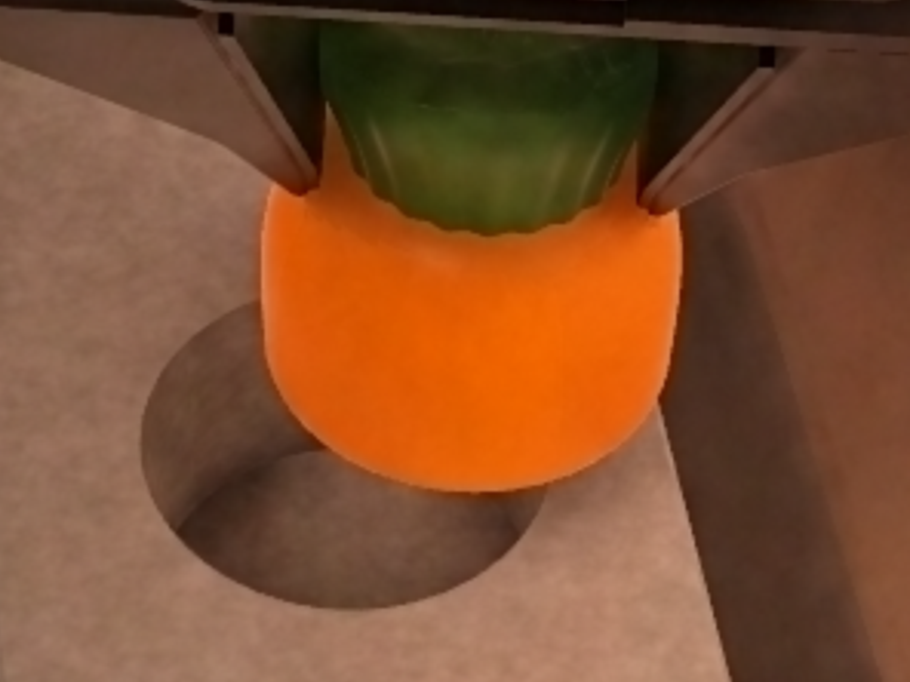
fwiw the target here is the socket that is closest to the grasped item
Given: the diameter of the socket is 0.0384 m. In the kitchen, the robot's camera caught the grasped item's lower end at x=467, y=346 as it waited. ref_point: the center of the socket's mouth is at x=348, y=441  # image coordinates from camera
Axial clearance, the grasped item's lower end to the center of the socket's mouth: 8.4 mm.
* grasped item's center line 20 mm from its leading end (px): x=474, y=181
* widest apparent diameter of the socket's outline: 413 px
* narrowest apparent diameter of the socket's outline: 324 px
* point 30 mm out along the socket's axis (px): x=347, y=221
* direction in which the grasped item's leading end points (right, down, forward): [-0.05, 0.64, 0.76]
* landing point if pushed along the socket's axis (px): x=464, y=404
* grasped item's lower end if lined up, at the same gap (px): x=347, y=383

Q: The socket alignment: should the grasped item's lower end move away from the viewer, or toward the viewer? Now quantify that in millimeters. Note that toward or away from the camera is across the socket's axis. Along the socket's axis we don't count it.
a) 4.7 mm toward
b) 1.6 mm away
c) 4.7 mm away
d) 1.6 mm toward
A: a

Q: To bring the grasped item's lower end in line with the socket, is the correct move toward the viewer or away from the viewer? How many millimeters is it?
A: toward, 4.7 mm

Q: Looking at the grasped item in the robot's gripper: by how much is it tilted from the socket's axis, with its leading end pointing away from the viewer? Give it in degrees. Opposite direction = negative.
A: -5

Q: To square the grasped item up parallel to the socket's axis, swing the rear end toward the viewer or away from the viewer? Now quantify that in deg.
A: toward, 5°

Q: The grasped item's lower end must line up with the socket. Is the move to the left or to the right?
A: left

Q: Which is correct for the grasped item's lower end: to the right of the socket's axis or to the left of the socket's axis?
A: right
